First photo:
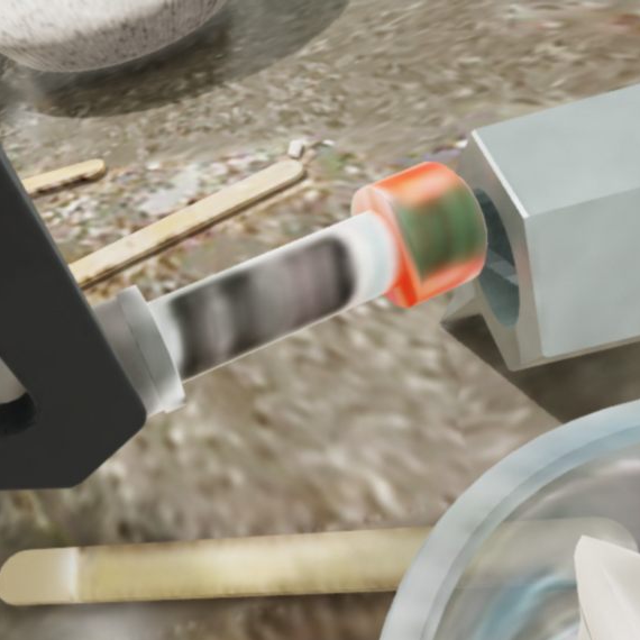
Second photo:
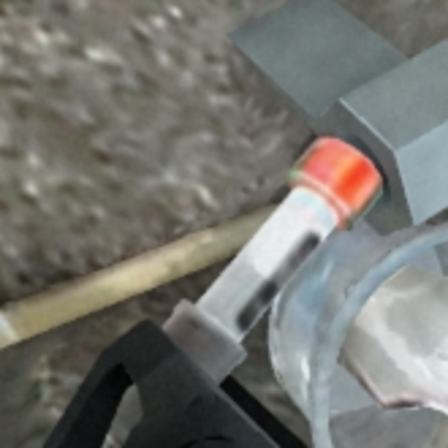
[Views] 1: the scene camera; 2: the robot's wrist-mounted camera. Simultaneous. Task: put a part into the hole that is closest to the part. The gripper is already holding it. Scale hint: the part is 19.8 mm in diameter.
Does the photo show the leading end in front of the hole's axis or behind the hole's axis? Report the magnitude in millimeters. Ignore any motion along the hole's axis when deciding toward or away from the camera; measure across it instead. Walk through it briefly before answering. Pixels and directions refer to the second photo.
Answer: The second photo: leading end at (351, 162), hole at (360, 171)
The first photo: leading end at (452, 219), hole at (491, 258)
Let g be the gap along the axis, d the offset away from the second photo's camera, and s the offset downward in the second photo
s ≈ -2.9 mm
In the second photo it looks 0.7 mm out along the axis: 0.9 g + 0.43 d = 0.7
In the first photo it looks -7.6 mm across the axis (down is positive): 0.95 d + 0.32 s = -7.6
Solving: g = 4.1 mm, d = -7.0 mm
So: in front, 7.0 mm
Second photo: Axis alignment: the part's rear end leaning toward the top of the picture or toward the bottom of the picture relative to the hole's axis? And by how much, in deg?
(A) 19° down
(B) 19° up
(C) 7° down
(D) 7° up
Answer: A
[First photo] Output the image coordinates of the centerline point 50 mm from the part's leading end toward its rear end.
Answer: (161, 344)
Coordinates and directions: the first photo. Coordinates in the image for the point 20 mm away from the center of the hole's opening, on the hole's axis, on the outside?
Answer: (366, 290)
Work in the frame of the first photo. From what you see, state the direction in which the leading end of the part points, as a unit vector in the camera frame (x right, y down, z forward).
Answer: [0.90, -0.39, 0.19]
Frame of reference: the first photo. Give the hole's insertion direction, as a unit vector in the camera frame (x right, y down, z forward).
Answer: [0.96, -0.25, -0.10]
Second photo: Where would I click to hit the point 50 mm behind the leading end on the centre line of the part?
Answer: (215, 325)
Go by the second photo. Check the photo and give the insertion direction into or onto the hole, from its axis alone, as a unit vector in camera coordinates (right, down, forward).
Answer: [0.84, -0.47, 0.28]
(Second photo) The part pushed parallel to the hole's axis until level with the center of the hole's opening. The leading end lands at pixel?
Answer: (365, 154)
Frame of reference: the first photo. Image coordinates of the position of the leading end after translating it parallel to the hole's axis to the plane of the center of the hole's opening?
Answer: (478, 212)
